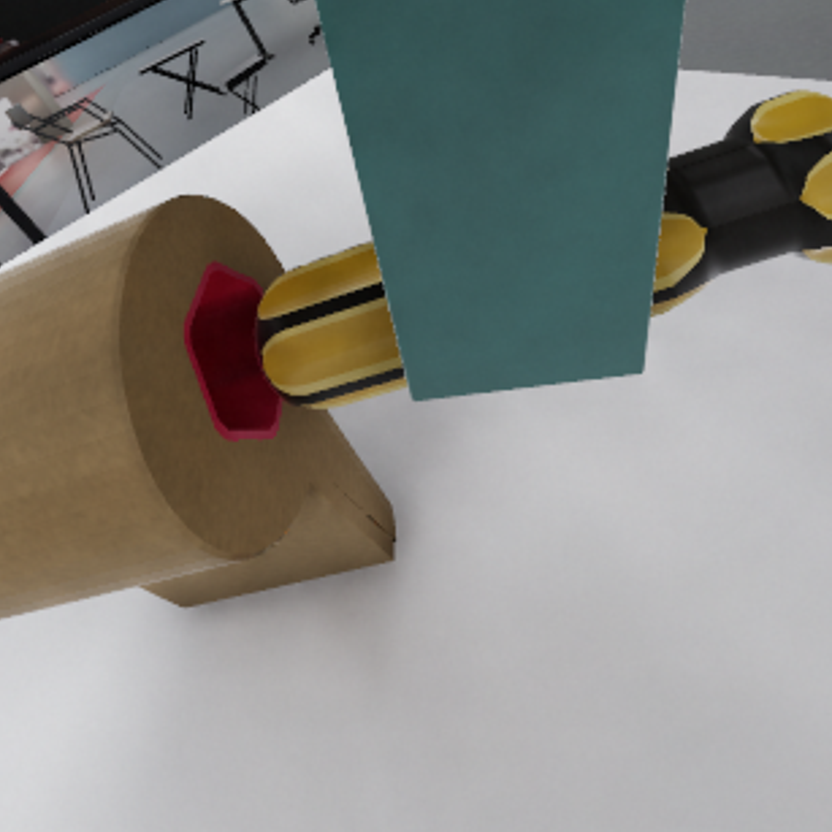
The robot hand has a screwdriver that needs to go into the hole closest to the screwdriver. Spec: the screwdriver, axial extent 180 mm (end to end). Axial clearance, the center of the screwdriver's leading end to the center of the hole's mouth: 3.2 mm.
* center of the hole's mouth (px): [242, 347]
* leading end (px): [267, 351]
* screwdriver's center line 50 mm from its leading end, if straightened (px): [601, 237]
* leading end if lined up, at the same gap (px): [261, 341]
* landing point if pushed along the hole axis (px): [249, 357]
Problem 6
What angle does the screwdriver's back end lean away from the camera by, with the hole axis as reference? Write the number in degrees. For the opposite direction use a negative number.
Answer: 1
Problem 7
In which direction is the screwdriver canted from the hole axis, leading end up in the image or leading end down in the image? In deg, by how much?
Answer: up, 1°
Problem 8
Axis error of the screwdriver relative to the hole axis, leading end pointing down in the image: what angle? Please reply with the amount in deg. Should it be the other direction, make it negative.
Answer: -1
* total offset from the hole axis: 2.1 mm
